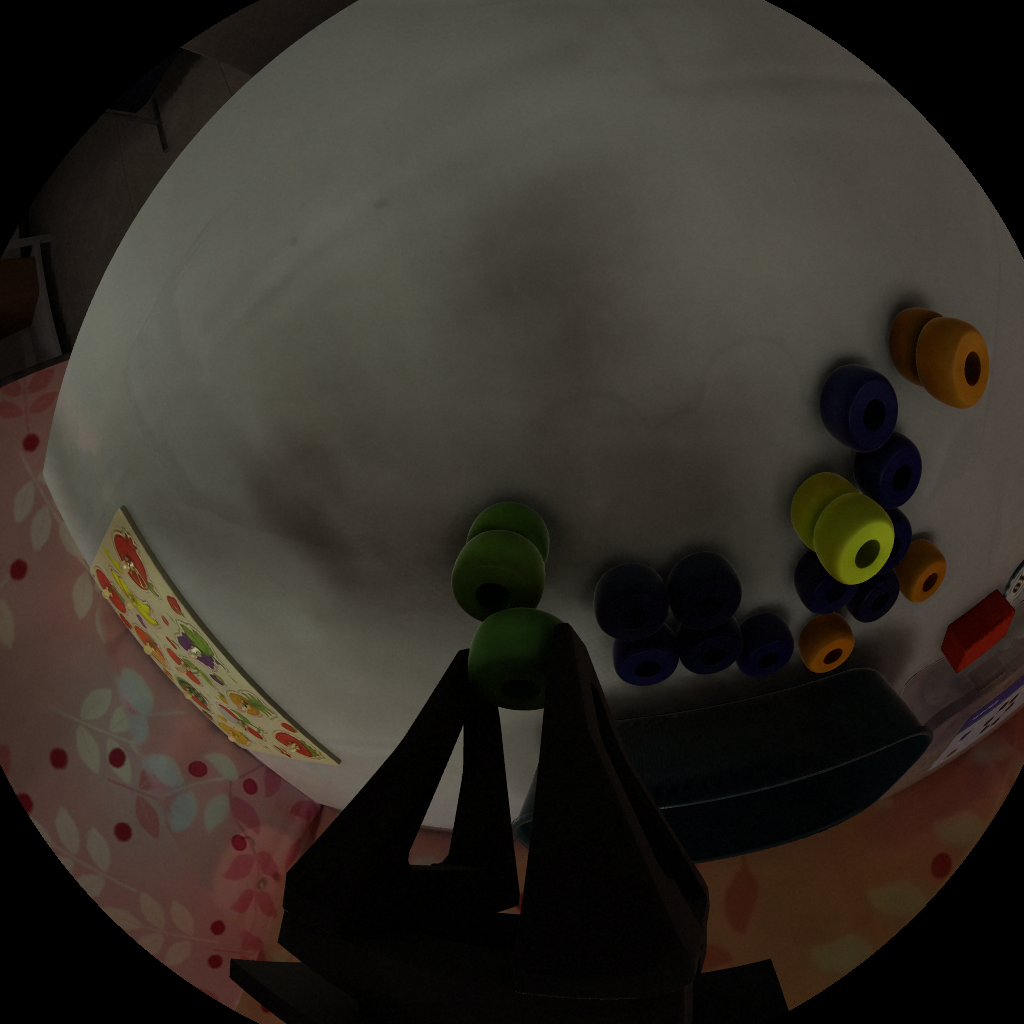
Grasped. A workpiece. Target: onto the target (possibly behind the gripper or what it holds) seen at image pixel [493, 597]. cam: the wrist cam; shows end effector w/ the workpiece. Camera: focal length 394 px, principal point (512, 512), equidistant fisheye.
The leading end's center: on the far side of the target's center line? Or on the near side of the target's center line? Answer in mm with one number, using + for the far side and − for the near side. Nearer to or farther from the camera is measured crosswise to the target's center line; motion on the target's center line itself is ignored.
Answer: +3

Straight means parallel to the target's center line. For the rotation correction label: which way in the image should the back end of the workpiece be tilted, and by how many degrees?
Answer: Left, 6.0°

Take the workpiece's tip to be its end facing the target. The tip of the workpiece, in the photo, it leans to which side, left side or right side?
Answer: left

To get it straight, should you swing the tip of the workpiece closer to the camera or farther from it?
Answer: farther

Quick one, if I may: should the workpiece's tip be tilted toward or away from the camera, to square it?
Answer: Away

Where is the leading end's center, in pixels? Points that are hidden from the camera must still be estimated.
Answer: (524, 634)

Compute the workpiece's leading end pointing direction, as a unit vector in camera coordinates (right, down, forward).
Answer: [0.07, -0.56, 0.82]

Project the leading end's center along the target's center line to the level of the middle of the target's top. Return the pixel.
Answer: (528, 613)
